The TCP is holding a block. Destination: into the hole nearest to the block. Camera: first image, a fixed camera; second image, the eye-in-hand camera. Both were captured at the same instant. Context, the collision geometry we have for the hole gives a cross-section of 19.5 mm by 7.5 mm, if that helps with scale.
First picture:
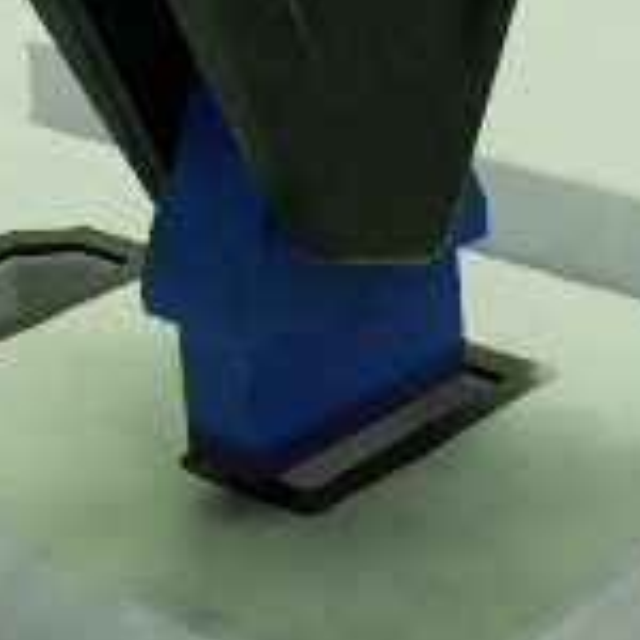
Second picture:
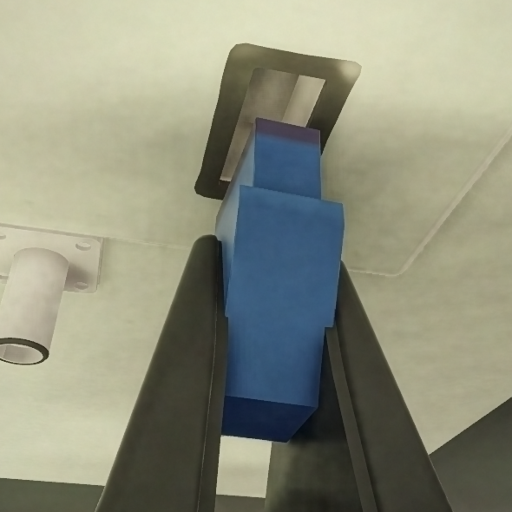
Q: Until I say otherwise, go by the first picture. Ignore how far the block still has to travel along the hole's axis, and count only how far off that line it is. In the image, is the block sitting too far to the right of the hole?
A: No

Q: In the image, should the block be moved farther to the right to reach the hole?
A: Yes

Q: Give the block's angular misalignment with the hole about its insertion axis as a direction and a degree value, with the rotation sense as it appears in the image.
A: clockwise 2 deg

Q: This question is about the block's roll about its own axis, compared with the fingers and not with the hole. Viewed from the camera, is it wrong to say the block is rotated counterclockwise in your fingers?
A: Yes

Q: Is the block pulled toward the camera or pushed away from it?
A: pulled
